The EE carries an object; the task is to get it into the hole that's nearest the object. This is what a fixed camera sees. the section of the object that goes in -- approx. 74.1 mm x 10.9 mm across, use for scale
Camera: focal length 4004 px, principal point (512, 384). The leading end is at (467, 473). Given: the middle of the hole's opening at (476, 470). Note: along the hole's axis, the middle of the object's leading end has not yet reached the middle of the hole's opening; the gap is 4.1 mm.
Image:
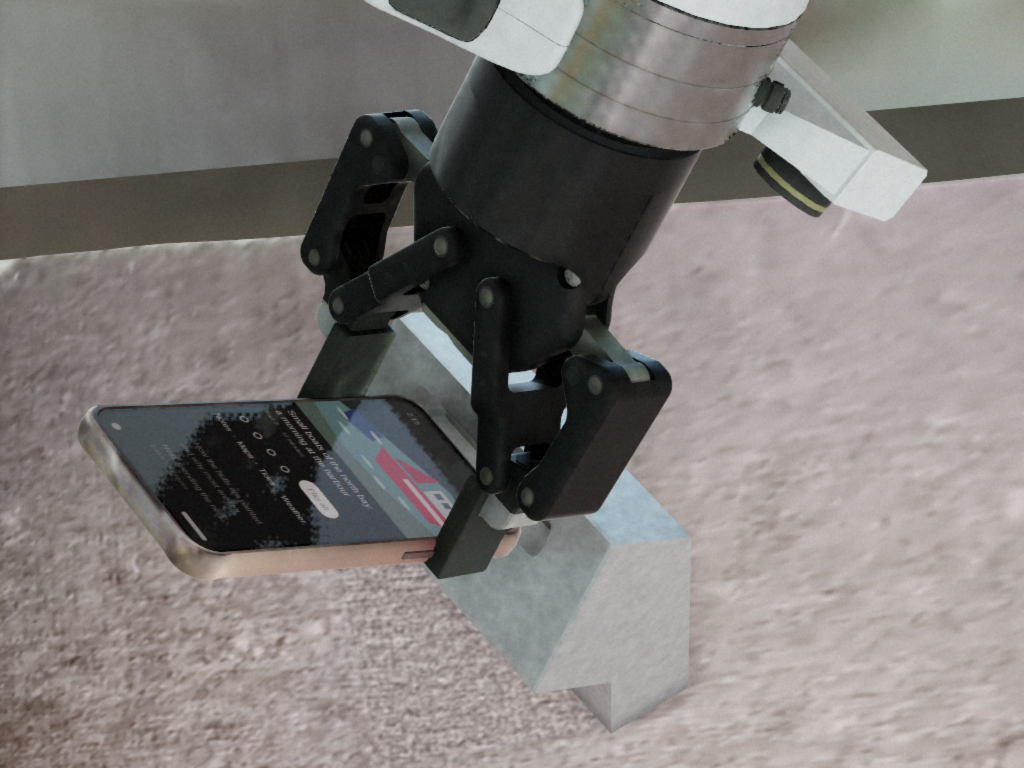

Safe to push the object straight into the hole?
Not yet. Turn the object 3° anticlockwise, as seen from its rear end. Then slide it straight in.

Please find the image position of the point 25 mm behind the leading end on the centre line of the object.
(414, 476)

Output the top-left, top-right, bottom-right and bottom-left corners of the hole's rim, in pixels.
(418, 381), (554, 526), (535, 562), (401, 416)

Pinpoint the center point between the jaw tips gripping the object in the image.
(379, 507)

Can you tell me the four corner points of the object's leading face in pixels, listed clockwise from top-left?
(422, 402), (526, 523), (512, 545), (410, 424)

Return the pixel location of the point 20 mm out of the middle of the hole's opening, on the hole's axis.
(433, 474)

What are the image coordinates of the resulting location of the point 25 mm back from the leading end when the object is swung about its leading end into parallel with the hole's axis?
(412, 478)

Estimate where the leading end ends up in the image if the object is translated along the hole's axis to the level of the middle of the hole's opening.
(476, 472)

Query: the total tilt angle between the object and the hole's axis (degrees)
2°
